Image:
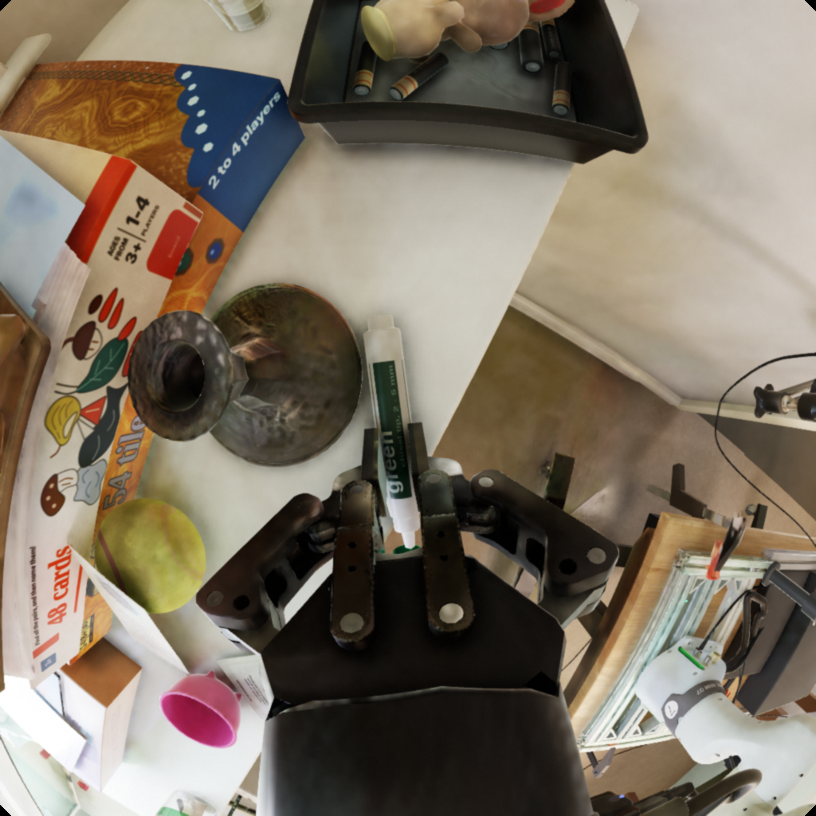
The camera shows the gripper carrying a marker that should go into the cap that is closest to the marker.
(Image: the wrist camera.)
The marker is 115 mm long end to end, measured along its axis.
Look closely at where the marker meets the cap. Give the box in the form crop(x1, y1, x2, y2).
crop(350, 480, 450, 580)
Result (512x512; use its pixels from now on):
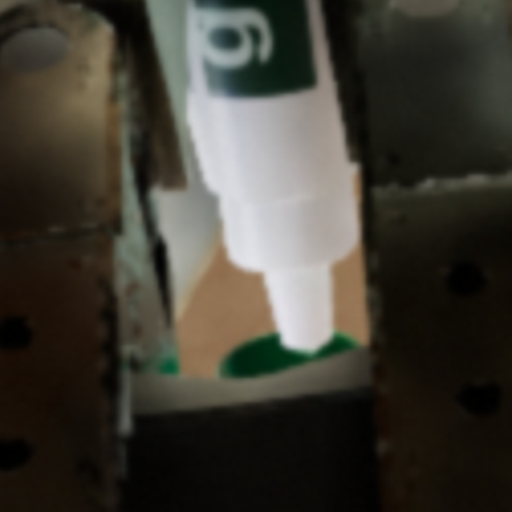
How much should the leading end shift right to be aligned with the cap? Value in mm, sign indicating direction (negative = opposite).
-2
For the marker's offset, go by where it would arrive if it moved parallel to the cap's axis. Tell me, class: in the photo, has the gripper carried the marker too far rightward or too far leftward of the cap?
It has carried it too far rightward.
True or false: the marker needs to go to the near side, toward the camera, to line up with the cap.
False
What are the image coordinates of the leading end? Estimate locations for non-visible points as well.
(309, 355)
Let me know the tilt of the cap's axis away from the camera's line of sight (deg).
65
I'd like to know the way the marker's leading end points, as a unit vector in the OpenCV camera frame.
[0.12, 0.99, 0.11]
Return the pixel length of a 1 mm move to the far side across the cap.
4.2
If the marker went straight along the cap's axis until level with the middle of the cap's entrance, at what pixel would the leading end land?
(310, 366)
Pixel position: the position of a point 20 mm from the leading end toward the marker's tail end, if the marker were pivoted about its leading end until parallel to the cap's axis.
(284, 171)
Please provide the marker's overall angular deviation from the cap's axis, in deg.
2
